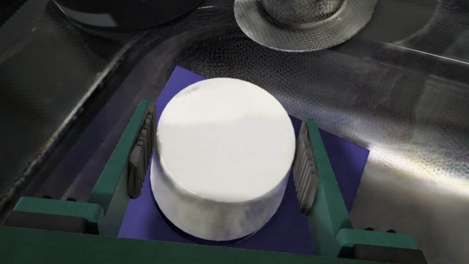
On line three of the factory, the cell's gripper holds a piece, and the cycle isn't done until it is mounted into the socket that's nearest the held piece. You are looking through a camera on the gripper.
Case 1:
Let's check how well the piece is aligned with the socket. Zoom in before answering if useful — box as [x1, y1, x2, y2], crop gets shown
[60, 0, 320, 260]
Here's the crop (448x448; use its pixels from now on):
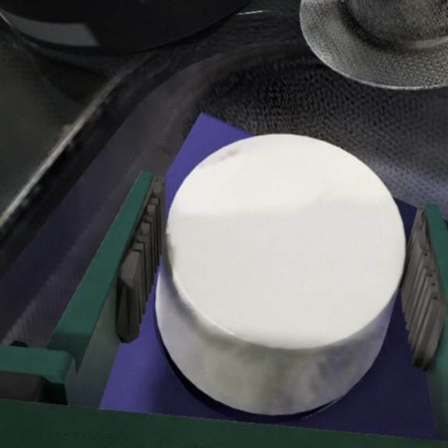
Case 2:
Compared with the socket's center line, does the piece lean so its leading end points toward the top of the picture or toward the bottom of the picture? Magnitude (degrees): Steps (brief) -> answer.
Leading end at (274, 296)
50 mm back along its center line: (288, 231)
If it were straight, that would be at (284, 259)
The difference has a component of 29.0 px toward the top of the picture
At about 3.44 px/mm, that's 29.0 / 3.44 = 8.4 mm
Its rear end leans asin(8.4 / 50) = 10° that way, so its leading end points toward the bottom of the picture
So: 10° down
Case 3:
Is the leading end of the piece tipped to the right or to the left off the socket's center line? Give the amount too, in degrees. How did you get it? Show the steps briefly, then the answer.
Leading end at (274, 296)
50 mm back along its center line: (288, 231)
If it were straight, that would be at (284, 259)
The difference has a component of 4.2 px to the right
At about 3.57 px/mm, that's 4.2 / 3.57 = 1.2 mm
Its rear end leans asin(1.2 / 50) = 1° that way, so its leading end points to the left
So: 1° left
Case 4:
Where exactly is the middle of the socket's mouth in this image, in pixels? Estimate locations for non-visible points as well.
(269, 303)
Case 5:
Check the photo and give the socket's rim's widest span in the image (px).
230
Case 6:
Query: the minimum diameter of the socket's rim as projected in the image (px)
226
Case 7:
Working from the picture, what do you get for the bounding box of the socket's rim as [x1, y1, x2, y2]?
[154, 196, 382, 423]
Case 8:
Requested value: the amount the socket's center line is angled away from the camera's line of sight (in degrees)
11
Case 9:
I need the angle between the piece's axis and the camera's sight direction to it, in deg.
22
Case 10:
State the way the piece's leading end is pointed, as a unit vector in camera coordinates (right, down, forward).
[-0.12, 0.46, 0.88]
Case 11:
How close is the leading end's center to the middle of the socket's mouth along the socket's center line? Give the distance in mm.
Can't tell exactly from nearly end-on: roughly 9 to 33 mm. A side view would settle it.
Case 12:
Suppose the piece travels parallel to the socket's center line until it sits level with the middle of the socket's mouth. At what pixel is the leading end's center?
(272, 303)
